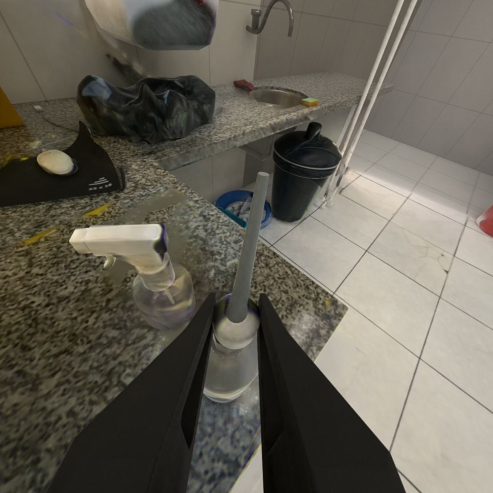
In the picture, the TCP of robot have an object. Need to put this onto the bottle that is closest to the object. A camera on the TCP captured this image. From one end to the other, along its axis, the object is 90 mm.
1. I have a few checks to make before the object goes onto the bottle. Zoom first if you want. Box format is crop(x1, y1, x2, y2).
crop(160, 250, 300, 390)
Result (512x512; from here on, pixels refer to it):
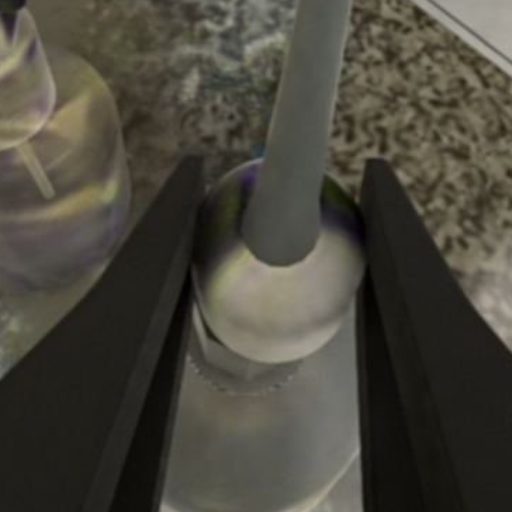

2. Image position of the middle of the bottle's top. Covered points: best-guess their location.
(251, 293)

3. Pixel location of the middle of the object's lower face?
(275, 276)

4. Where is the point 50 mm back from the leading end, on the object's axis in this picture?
(291, 143)

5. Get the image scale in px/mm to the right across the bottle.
5.9

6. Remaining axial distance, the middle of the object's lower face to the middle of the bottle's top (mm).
10 mm

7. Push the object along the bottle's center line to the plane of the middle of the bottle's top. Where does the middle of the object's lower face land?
(272, 296)

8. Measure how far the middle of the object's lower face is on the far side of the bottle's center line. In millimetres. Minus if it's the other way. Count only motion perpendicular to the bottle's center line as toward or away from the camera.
0

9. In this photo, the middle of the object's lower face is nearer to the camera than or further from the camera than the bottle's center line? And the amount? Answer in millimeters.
0 mm

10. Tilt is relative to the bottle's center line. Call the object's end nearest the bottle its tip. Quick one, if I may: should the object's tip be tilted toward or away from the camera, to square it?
Toward

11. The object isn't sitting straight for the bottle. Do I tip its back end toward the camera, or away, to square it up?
Away

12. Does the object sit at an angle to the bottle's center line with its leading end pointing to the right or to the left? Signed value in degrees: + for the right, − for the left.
+1

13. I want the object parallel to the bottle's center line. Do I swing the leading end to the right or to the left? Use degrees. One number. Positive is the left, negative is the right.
+1

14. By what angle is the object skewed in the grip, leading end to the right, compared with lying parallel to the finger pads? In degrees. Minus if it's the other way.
0

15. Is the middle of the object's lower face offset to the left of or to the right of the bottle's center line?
right

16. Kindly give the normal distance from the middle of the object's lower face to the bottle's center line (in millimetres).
3 mm

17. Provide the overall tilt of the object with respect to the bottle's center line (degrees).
4°
